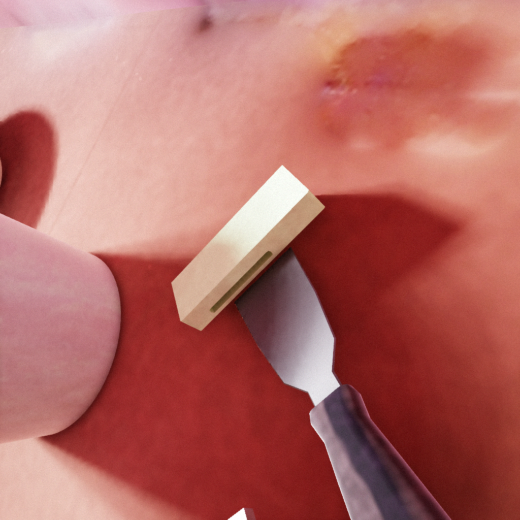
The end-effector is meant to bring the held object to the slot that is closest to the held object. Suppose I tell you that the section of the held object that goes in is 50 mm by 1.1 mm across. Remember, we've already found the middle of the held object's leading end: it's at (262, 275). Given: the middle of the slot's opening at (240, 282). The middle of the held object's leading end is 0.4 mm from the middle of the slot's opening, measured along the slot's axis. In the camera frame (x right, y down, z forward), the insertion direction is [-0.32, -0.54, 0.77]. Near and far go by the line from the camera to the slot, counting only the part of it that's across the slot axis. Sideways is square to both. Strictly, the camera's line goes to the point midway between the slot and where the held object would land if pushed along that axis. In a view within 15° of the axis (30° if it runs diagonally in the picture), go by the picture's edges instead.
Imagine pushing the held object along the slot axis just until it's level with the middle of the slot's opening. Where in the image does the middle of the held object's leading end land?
(261, 275)

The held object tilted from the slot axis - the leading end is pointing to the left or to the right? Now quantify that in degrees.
right, 1°

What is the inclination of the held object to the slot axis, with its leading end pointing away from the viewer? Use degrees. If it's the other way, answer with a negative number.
-1

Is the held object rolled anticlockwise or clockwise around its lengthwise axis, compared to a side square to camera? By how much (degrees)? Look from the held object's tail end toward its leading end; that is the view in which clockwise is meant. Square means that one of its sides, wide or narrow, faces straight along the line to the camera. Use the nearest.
anticlockwise, 21°

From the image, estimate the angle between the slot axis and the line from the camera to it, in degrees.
41°

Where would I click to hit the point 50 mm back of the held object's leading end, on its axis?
(293, 333)

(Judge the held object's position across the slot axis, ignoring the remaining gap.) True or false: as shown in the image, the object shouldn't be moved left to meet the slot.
False

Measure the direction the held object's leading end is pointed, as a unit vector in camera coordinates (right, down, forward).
[-0.32, -0.55, 0.77]
